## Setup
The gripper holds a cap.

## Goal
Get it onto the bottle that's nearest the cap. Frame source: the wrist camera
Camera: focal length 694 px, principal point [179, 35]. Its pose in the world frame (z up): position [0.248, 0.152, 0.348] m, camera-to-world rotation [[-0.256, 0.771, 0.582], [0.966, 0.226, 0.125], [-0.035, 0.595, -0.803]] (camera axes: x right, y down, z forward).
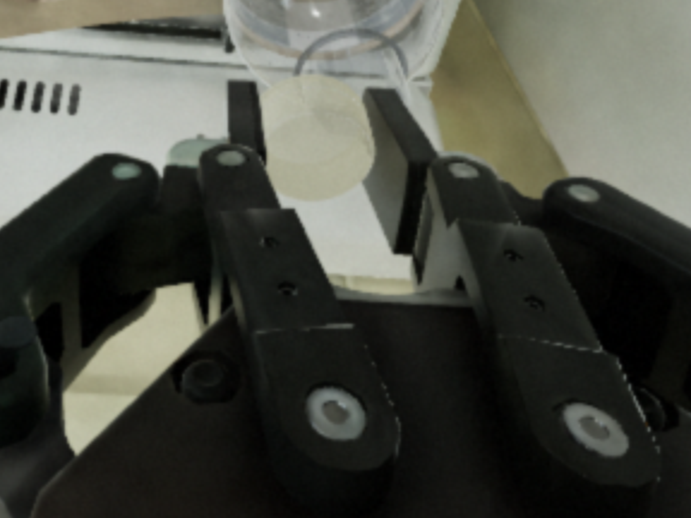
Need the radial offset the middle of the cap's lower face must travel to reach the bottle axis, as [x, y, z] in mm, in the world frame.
[-5.7, 10.9, 0.0]
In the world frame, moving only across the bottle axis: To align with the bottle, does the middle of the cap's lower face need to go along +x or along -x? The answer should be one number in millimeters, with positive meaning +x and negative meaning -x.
-6
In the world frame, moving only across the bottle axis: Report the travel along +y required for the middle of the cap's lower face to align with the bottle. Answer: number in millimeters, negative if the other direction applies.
11
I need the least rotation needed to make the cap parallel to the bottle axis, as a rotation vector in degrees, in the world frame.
[-2, 7, 0]
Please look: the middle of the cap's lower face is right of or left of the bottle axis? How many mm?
Left, 12 mm
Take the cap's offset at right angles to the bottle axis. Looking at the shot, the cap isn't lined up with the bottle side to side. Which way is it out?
Left
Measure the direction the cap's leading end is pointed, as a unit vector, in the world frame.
[0.12, 0.04, -0.99]
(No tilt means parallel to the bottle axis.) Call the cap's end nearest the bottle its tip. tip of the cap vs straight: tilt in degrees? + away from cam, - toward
+7°
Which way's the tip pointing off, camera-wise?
Away from the camera.
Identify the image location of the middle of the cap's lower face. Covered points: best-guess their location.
[307, 123]
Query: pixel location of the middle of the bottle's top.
[357, 105]
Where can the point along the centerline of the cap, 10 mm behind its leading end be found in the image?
[313, 149]
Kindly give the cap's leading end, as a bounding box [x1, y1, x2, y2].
[249, 74, 366, 168]
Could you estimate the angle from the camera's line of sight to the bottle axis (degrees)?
43°
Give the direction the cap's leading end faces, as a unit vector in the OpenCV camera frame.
[0.04, -0.49, 0.87]
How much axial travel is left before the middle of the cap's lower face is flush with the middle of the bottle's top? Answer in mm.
4 mm
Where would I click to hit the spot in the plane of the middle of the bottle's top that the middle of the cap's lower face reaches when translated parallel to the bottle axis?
[306, 112]
